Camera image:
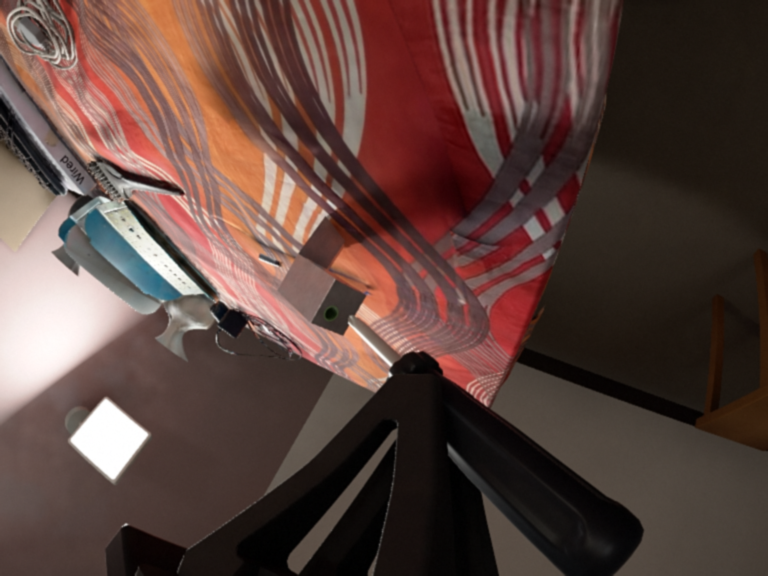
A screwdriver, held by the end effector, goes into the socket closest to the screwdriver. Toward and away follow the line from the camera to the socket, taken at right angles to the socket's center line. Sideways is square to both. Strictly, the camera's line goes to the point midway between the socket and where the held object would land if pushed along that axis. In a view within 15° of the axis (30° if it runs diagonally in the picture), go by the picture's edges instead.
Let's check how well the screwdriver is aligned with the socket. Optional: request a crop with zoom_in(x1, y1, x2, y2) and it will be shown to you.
zoom_in(300, 270, 410, 380)
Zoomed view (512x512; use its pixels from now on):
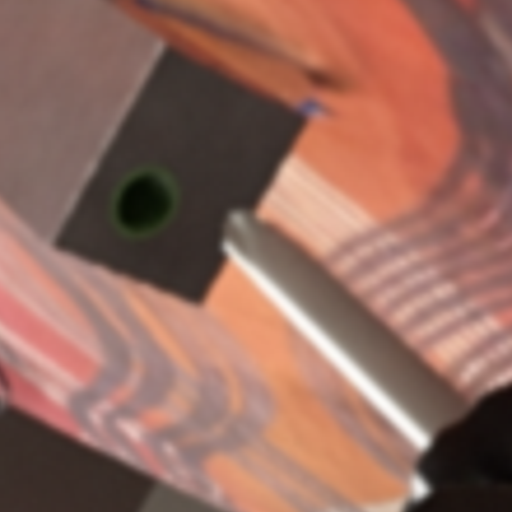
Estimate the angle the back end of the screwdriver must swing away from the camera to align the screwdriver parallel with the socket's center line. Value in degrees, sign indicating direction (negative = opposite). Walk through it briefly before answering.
If it were straight, the screwdriver would be seen about 41° from end-on
It's seen about 33° from end-on
Its back end leans 41 - 33 = 8° towards the camera, so its leading end points away from the camera
So: 8
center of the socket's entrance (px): (144,202)
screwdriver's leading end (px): (232,218)
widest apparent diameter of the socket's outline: 63 px
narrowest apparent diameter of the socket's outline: 50 px
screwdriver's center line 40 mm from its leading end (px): (465,445)
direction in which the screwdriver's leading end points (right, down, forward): [-0.47, -0.32, 0.82]
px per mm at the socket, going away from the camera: 8.5
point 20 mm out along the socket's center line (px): (259,297)
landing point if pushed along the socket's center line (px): (162,163)
